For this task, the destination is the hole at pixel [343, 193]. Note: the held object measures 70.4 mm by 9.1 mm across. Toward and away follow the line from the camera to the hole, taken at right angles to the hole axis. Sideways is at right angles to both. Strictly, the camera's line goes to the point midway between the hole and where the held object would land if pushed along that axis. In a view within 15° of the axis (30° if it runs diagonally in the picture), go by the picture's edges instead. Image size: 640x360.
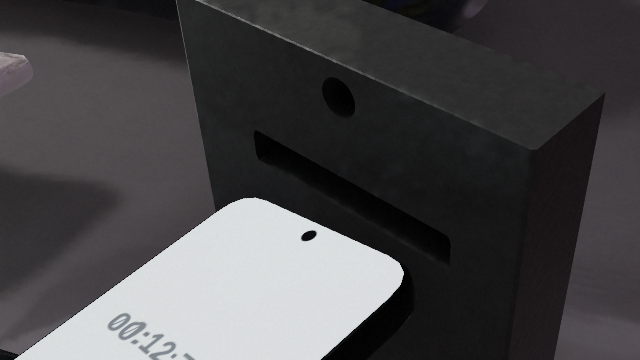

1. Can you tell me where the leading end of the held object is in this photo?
(331, 236)

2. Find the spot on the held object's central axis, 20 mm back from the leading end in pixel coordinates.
(273, 283)

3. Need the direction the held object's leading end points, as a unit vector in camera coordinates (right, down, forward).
[0.72, -0.55, 0.44]

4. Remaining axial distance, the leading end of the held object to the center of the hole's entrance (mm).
16.4 mm

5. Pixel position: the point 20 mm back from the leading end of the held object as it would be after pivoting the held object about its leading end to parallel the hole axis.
(274, 279)

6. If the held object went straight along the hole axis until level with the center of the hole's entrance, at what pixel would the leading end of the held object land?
(373, 204)

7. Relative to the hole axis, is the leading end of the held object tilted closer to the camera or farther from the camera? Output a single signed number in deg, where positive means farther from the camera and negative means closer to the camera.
-6.2

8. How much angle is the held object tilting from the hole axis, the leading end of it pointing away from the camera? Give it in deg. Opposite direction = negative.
-6.2

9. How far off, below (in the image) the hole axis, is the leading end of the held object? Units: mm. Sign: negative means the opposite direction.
7.1

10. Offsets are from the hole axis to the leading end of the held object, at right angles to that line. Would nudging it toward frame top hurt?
No

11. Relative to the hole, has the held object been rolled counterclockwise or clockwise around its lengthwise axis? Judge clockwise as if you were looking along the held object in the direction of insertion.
Counterclockwise

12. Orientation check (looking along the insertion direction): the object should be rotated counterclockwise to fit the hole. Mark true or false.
False

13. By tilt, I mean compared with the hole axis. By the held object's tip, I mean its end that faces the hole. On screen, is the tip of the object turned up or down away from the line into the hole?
up

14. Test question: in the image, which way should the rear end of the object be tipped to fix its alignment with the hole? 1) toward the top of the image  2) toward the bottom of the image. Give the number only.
1

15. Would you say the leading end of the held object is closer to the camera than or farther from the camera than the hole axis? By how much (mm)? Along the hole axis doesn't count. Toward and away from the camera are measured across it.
8.9 mm closer

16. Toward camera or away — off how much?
8.9 mm toward the camera.
